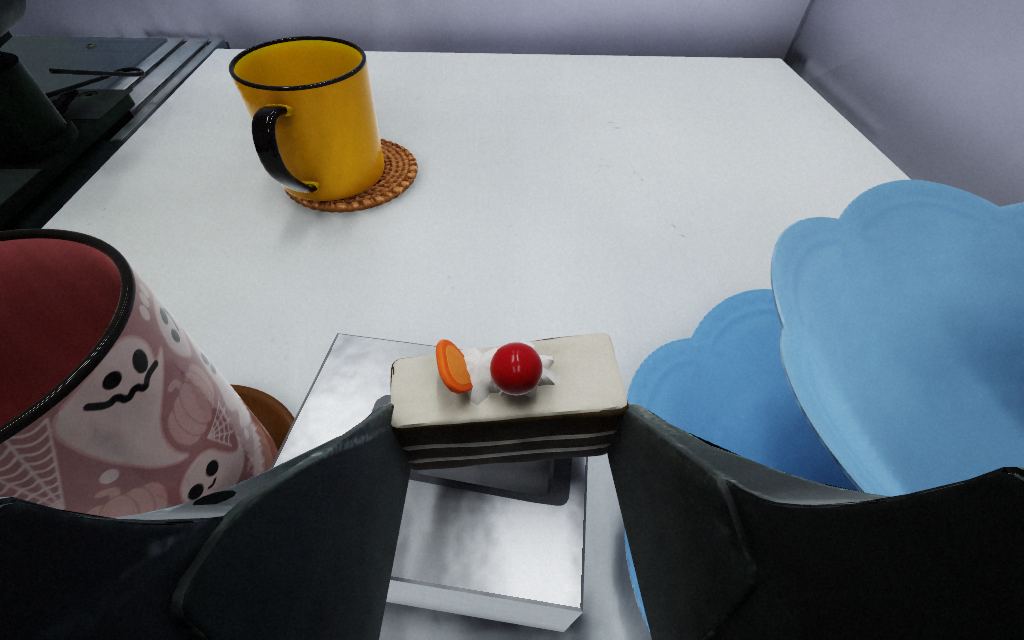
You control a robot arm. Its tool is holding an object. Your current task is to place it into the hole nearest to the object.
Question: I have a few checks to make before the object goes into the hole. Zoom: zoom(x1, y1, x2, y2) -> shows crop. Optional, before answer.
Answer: zoom(250, 160, 670, 580)
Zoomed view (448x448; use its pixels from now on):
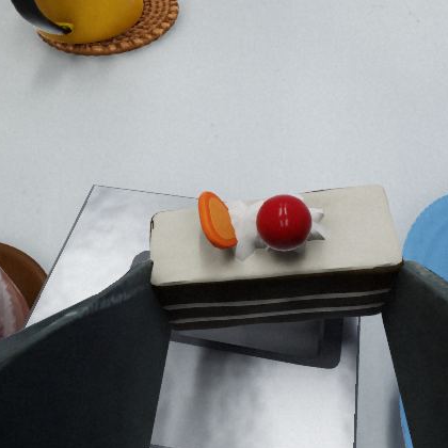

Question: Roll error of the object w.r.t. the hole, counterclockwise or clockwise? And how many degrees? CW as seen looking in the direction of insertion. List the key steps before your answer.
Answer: Across its bottom, its midline runs from [171, 295] to [372, 276]
Matched to the hole, that would run from [175, 272] to [374, 300]
So it's rolled about 14° counterclockwise
=> Counterclockwise, 14 degrees

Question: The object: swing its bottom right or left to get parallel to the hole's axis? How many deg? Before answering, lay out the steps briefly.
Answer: Bottom at [273, 286]
50 mm back along its center line: [273, 203]
If it were straight, that would be at [277, 190]
The difference has a component of 4.5 px left
At about 4.17 px/mm, that's 4.5 / 4.17 = 1.1 mm
Its tail end leans asin(1.1 / 50) = 1° that way, so its bottom points right
=> Left, 1 degree

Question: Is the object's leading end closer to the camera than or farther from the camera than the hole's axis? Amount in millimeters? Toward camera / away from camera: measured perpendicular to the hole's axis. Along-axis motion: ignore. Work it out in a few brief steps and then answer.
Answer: Bottom at [273, 286], hole at [231, 303]
Gap along the axis ≈ 24.7 mm
Pushed straight in, it lands at [272, 317]
Its miss has a component of 16.4 px closer to the camera
Scale that way ≈ 2.62 px/mm
Offset = 16.4 / 2.62 = 6.3 mm
=> Closer, 6.3 mm

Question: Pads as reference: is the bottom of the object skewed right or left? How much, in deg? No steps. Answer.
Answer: Left, 1 degree

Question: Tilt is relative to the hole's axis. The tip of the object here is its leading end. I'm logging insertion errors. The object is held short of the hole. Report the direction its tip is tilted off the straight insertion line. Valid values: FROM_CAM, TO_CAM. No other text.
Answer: FROM_CAM

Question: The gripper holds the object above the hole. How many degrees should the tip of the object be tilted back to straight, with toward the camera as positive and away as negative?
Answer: +4°
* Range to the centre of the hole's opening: 18.4 cm
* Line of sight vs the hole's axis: 25 degrees
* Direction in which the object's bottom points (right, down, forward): [-0.01, 0.59, 0.81]
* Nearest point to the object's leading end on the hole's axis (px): [227, 270]
